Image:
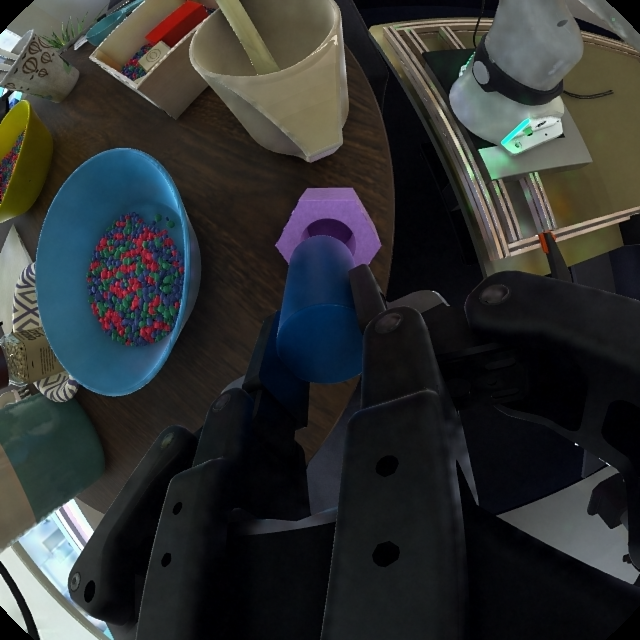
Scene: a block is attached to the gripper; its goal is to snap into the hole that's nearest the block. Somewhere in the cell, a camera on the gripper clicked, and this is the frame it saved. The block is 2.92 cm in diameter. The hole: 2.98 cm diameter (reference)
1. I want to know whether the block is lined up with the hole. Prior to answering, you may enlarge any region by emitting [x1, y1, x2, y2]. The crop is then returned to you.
[230, 200, 420, 390]
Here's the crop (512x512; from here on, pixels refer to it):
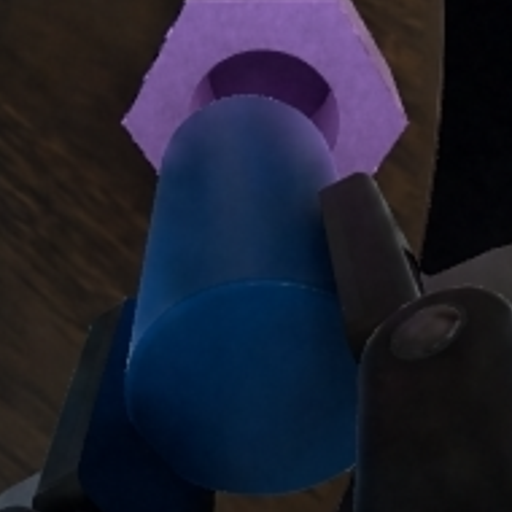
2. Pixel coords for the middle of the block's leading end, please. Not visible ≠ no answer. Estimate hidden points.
(246, 176)
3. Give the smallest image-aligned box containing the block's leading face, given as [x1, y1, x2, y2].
[160, 93, 332, 252]
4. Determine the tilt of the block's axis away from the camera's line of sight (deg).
23 degrees
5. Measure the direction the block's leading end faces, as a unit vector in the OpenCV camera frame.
[-0.02, -0.55, 0.83]
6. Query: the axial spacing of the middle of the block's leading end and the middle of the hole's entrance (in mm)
25.2 mm
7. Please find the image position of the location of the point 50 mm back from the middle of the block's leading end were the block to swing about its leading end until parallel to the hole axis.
(218, 353)
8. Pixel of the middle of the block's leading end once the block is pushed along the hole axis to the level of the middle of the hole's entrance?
(255, 125)
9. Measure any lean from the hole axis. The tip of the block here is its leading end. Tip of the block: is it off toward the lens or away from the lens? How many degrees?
Away from the lens, 2°
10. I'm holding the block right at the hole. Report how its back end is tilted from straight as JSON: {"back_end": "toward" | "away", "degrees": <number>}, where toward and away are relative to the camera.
{"back_end": "toward", "degrees": 2}
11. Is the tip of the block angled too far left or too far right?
Too far left
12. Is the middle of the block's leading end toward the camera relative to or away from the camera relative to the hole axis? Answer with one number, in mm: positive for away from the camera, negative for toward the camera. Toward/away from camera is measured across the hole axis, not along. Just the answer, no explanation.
0.9
